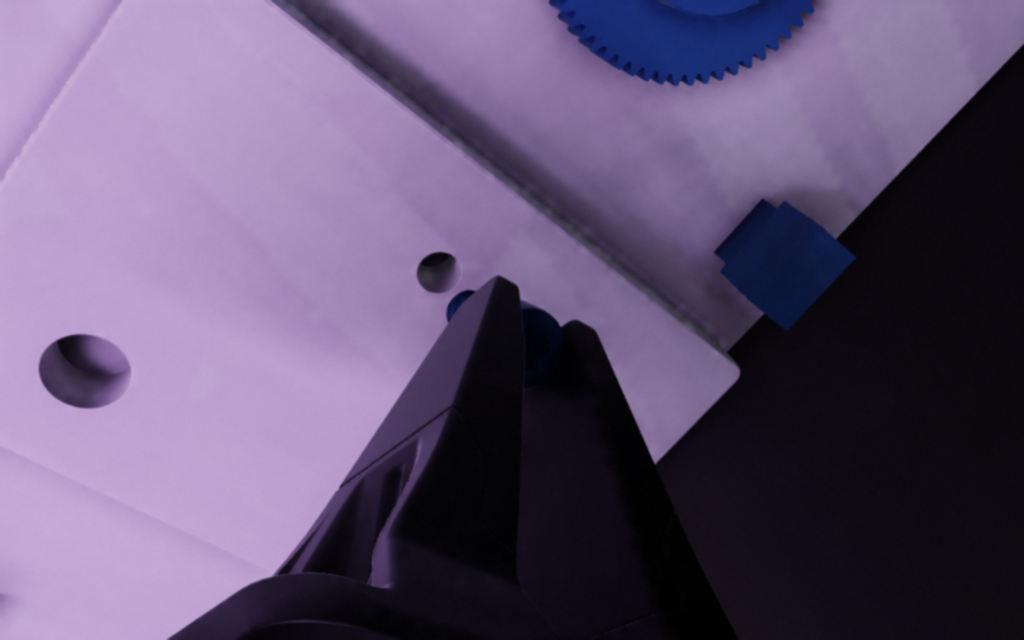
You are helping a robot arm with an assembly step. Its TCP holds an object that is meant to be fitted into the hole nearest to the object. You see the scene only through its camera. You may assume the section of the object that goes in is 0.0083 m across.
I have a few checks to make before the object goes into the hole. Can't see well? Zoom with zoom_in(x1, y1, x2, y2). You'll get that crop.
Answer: zoom_in(370, 190, 520, 340)
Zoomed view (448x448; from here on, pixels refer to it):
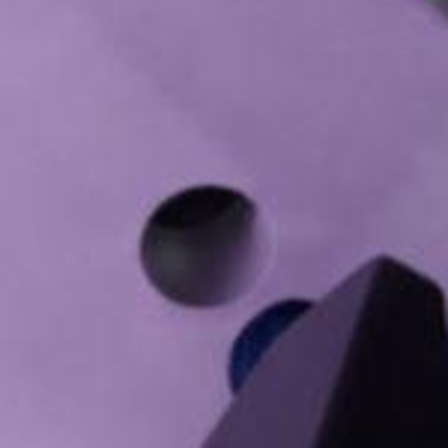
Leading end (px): (289, 363)
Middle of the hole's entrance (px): (207, 248)
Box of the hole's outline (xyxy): [142, 187, 271, 307]
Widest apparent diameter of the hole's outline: 131 px
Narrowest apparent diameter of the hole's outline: 119 px
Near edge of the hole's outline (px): (188, 190)
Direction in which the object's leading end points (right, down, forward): [-0.38, -0.20, 0.90]
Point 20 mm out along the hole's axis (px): (247, 375)
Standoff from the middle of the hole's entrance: 22.3 mm
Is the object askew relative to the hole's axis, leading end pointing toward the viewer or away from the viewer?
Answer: Away
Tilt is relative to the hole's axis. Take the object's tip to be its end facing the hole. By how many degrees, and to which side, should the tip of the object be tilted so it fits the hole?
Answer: 14° to the right
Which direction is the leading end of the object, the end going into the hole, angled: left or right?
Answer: left
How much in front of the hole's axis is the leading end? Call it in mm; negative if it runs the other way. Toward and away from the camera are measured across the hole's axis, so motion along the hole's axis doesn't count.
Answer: 1.1
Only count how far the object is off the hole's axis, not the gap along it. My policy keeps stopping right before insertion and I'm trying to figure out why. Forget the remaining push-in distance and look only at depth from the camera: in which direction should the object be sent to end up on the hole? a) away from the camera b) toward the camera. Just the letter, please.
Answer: a
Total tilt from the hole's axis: 17°
